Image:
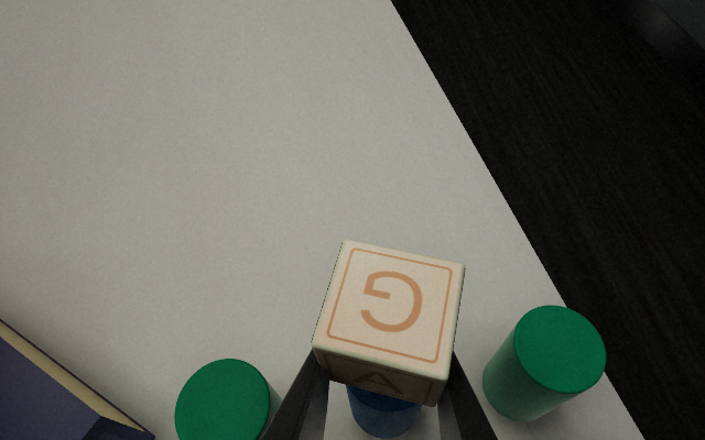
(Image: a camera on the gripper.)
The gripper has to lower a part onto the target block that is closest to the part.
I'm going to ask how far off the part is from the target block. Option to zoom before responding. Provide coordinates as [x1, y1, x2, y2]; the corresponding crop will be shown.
[300, 240, 500, 440]
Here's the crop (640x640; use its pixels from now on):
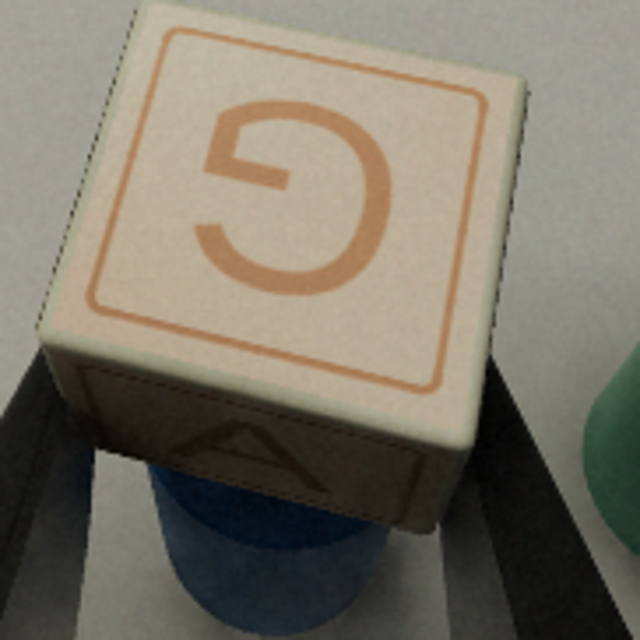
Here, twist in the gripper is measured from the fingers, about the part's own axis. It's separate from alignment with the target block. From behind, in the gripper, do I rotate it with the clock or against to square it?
against
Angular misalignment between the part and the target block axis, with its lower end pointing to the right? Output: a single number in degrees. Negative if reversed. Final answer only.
-1
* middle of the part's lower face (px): (287, 329)
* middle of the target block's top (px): (282, 390)
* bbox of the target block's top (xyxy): [133, 247, 433, 549]
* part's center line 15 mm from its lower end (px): (294, 269)
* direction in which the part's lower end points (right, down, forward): [0.03, 0.53, 0.85]
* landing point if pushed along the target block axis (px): (282, 387)
